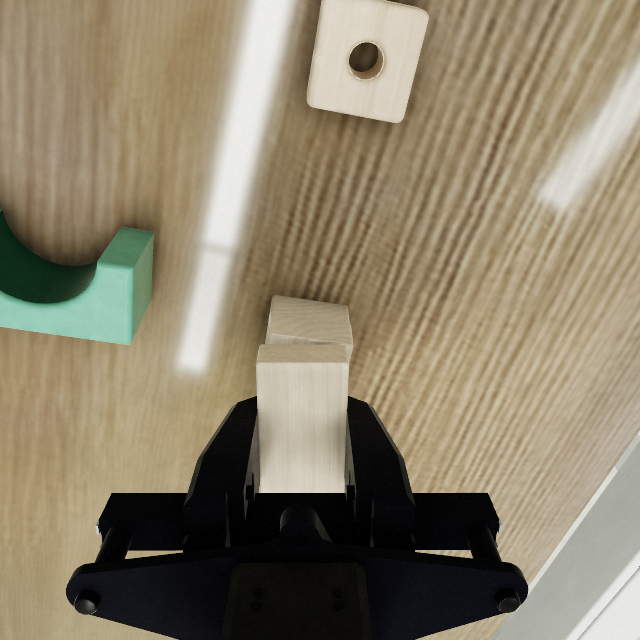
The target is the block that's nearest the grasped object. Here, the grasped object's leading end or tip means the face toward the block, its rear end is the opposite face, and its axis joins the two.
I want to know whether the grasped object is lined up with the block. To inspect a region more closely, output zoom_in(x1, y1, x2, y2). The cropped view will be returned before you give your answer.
zoom_in(160, 290, 390, 520)
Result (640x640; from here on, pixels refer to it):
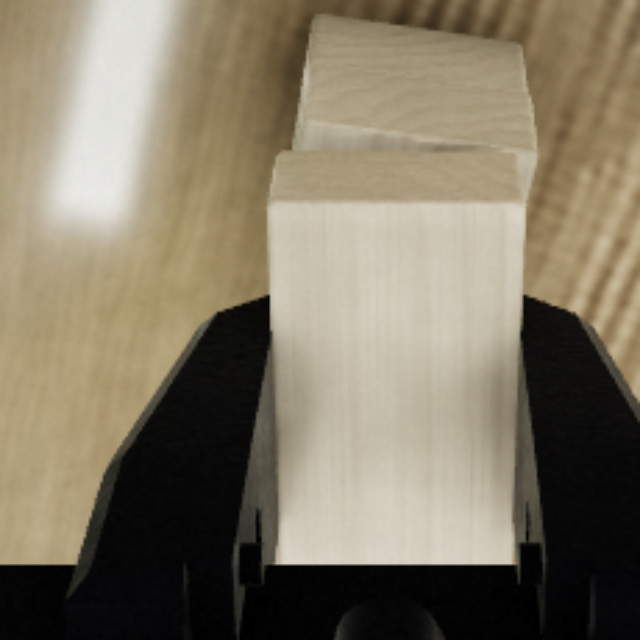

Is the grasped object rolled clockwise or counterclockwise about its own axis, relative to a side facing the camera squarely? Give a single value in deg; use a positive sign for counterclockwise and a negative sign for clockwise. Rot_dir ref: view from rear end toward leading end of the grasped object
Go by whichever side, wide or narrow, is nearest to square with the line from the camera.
1

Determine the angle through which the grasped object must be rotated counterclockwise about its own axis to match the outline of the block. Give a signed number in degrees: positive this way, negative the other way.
-9

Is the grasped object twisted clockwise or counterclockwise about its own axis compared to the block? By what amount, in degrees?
Counterclockwise, 9 degrees

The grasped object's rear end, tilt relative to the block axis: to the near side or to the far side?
Near side

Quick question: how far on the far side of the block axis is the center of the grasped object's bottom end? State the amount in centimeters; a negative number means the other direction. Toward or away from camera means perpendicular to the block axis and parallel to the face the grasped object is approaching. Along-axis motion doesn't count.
0.02
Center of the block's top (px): (384, 328)
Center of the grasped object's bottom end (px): (397, 363)
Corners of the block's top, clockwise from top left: (300, 120), (543, 153), (454, 503), (245, 480)
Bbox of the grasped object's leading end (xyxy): [276, 147, 519, 556]
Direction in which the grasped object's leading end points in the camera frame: [-0.01, -0.39, 0.92]
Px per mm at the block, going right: 8.0
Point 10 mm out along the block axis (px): (383, 383)
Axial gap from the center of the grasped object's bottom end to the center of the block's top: 0.63 cm
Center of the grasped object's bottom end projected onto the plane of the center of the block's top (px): (398, 329)
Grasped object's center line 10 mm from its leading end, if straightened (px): (397, 422)
